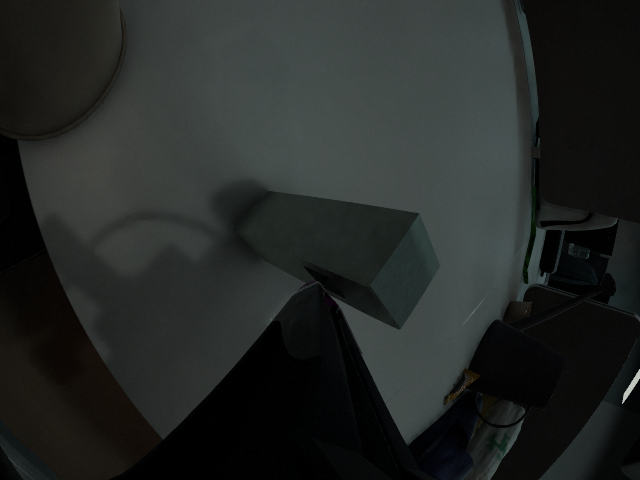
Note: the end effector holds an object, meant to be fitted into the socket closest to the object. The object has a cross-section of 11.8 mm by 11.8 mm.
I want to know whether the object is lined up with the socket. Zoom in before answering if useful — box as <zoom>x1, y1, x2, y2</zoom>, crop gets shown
<zoom>290, 240, 410, 360</zoom>
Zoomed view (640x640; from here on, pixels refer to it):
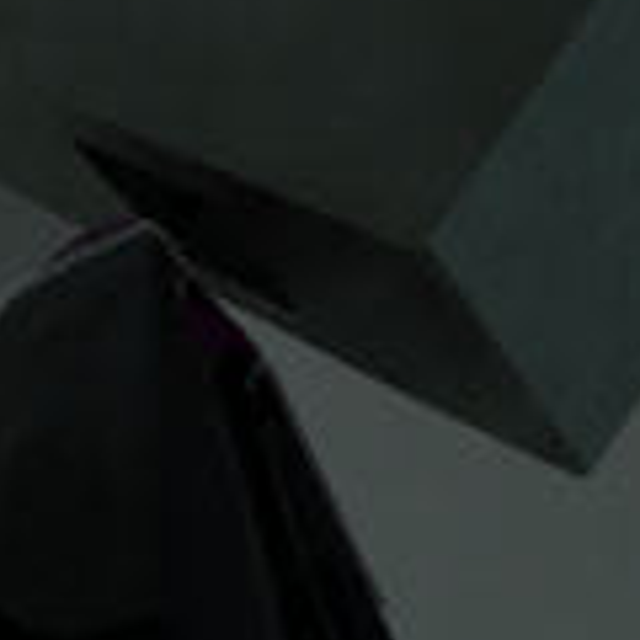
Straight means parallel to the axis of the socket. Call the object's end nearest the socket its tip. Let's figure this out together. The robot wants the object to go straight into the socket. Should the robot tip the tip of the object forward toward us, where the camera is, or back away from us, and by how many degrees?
Back away from us, 11 degrees.
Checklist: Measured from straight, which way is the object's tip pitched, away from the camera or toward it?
The tip is pitched 11° toward the camera.
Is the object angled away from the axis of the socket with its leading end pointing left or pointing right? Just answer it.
Right
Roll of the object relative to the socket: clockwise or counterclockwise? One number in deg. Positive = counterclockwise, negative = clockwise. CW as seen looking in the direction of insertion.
20
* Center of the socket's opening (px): (182, 225)
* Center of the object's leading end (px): (198, 282)
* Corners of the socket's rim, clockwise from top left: (62, 131), (198, 194), (304, 318), (169, 250)
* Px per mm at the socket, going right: 15.4
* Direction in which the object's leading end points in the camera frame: [0.74, -0.67, 0.10]
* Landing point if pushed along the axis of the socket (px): (221, 253)
